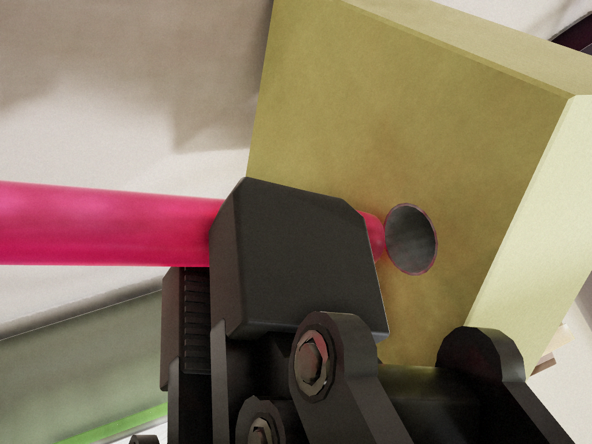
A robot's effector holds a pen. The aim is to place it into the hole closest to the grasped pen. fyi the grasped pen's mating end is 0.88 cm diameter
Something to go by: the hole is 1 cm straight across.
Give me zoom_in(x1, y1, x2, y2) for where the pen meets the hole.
zoom_in(280, 140, 450, 310)
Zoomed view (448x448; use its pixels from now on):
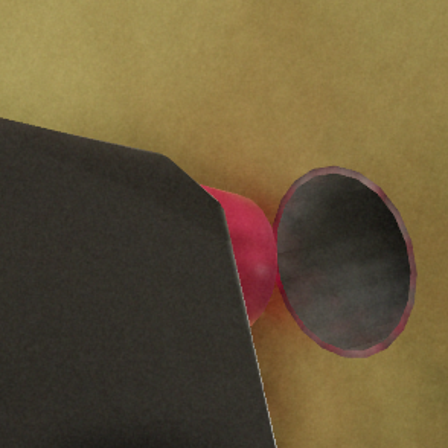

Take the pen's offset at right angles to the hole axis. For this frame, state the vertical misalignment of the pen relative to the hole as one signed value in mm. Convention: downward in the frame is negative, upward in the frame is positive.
+1.1 mm

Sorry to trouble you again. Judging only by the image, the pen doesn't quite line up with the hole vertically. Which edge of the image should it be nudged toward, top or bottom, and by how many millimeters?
Bottom, 1.1 mm

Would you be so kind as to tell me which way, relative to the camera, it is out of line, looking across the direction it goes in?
Away from the camera

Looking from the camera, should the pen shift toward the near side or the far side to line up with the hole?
Near side

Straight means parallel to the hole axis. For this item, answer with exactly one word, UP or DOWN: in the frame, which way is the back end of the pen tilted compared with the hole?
UP
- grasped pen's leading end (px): (246, 264)
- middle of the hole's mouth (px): (339, 262)
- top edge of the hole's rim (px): (318, 174)
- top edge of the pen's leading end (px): (240, 196)
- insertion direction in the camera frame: [0.82, -0.15, 0.56]
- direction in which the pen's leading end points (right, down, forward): [0.84, 0.05, 0.54]
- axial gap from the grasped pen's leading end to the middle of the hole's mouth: 1.2 mm
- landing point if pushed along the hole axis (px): (261, 261)
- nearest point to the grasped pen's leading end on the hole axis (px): (325, 266)
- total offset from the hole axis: 6.4 mm
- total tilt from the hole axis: 12 degrees
